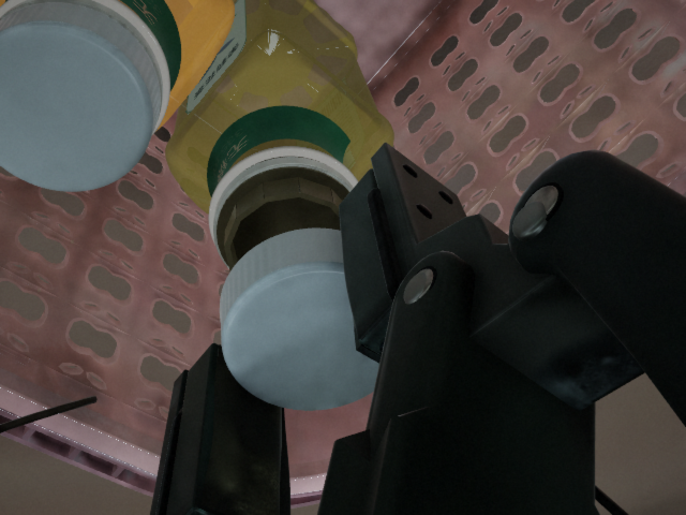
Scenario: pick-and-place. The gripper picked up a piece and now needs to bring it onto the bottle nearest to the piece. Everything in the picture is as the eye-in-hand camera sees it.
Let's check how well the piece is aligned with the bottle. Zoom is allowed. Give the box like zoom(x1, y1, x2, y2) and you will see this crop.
zoom(160, 70, 530, 440)
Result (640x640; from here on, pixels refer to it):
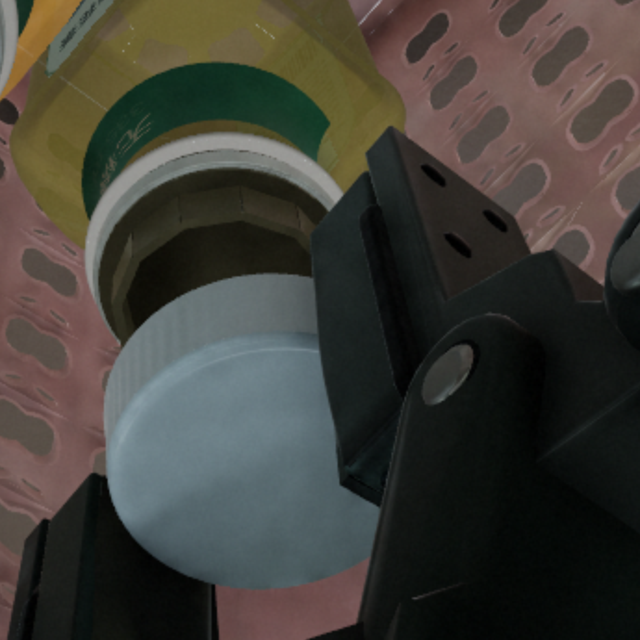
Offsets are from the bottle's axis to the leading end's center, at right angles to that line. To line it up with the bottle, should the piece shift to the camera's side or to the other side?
the other side
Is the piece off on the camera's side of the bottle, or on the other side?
the camera's side
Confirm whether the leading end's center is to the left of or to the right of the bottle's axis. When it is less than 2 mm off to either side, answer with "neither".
right
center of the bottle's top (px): x=229, y=315
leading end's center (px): x=264, y=408
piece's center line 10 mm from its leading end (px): x=271, y=459
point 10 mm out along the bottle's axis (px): x=234, y=354
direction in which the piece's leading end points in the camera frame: [-0.11, -0.55, 0.83]
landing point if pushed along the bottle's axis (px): x=246, y=283
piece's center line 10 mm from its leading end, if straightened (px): x=271, y=459
